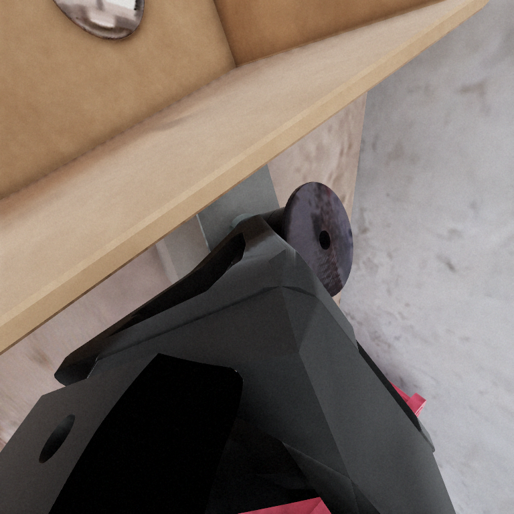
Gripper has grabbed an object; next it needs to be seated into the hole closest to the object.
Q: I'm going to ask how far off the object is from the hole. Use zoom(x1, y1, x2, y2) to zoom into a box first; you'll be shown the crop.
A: zoom(160, 150, 370, 360)
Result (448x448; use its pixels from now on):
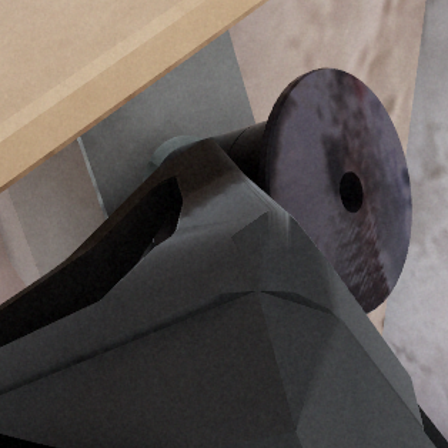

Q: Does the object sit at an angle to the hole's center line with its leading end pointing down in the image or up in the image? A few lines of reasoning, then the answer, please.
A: Leading end at (202, 212)
30 mm back along its center line: (295, 200)
If it were straight, that would be at (300, 194)
The difference has a component of 4.1 px down in the image
At about 4.72 px/mm, that's 4.1 / 4.72 = 0.9 mm
Its tail end leans asin(0.9 / 30) = 2° that way, so its leading end points up in the image
=> Up

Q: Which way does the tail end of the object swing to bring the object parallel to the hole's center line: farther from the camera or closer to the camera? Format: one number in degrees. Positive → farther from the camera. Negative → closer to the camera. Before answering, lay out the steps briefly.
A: If it were straight, the object would be seen about 45° from end-on
It's seen about 42° from end-on
Its tail end leans 45 - 42 = 3° closer to the camera, so its leading end points farther from the camera
=> 3

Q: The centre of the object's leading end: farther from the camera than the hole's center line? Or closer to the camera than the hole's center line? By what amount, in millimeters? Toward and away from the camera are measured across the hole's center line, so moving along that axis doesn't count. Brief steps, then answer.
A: Leading end at (202, 212), hole at (197, 204)
Gap along the axis ≈ 6.7 mm
Pushed straight in, it lands at (184, 216)
Its miss has a component of 15.1 px closer to the camera
Scale that way ≈ 2.7 px/mm
Offset = 15.1 / 2.7 = 5.6 mm
=> Closer, 5.6 mm
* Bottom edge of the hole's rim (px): (210, 272)
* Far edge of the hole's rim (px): (241, 196)
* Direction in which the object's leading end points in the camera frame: [-0.66, 0.07, 0.74]
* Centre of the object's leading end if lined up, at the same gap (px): (215, 200)
